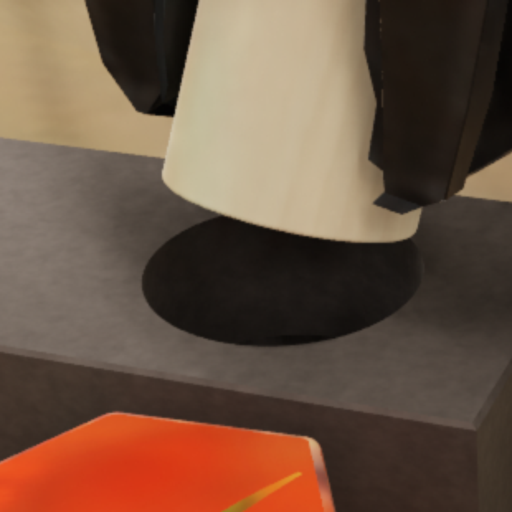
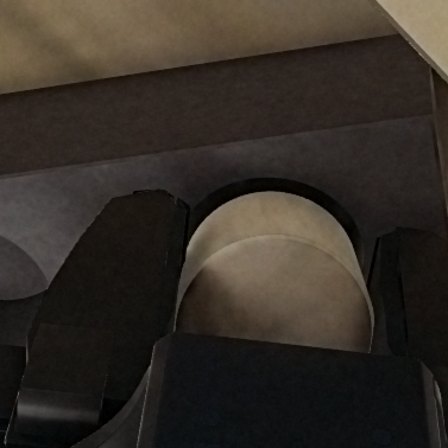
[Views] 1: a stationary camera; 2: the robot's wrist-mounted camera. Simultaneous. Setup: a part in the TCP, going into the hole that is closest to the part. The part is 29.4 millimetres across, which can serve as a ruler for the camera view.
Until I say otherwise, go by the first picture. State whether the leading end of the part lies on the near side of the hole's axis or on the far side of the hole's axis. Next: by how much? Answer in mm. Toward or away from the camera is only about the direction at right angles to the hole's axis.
1.2 mm to the far side
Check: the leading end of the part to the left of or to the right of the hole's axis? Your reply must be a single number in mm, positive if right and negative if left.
1.2
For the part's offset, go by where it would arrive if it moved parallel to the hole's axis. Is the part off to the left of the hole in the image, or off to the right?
It's off to the right.
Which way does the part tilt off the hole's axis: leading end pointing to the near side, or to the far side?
near side
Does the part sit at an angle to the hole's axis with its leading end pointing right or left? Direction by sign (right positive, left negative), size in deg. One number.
-16.1
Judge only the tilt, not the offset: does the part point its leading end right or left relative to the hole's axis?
left
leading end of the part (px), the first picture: (288, 204)
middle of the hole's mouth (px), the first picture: (281, 272)
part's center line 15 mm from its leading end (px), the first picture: (317, 76)
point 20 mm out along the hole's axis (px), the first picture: (271, 116)
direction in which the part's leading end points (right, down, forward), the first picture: [-0.18, 0.94, 0.29]
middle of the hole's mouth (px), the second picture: (271, 255)
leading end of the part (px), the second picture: (270, 276)
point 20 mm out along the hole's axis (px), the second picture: (263, 329)
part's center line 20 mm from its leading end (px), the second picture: (272, 312)
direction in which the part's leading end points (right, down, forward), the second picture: [-0.05, -0.27, 0.96]
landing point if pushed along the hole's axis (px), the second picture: (273, 247)
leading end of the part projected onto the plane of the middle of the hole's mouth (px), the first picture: (292, 266)
